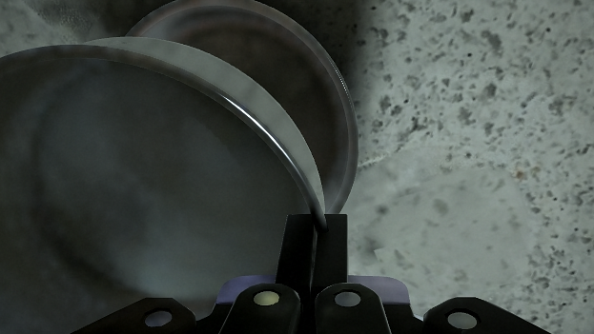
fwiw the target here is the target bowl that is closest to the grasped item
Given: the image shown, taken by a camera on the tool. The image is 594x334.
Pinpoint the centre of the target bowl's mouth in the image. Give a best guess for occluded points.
[219, 140]

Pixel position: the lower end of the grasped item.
[168, 189]

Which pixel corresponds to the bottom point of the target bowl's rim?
[225, 258]

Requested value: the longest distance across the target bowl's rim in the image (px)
267

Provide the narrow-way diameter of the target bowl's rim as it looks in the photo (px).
235

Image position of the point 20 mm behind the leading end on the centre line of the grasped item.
[146, 220]

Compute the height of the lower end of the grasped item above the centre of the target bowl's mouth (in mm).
85

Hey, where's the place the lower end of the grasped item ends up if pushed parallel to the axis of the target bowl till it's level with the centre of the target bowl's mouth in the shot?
[254, 128]

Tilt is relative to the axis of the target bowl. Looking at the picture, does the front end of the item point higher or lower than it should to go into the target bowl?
higher

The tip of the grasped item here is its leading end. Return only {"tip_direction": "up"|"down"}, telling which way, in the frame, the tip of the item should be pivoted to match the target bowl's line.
{"tip_direction": "down"}

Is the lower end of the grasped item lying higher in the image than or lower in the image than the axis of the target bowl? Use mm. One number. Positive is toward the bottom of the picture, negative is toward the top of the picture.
-7

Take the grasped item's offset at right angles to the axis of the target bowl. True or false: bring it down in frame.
True

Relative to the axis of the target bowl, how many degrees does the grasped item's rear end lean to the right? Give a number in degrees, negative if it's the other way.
9

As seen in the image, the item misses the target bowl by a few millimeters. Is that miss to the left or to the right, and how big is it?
To the right, 18 mm

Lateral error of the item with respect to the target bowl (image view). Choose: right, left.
Right
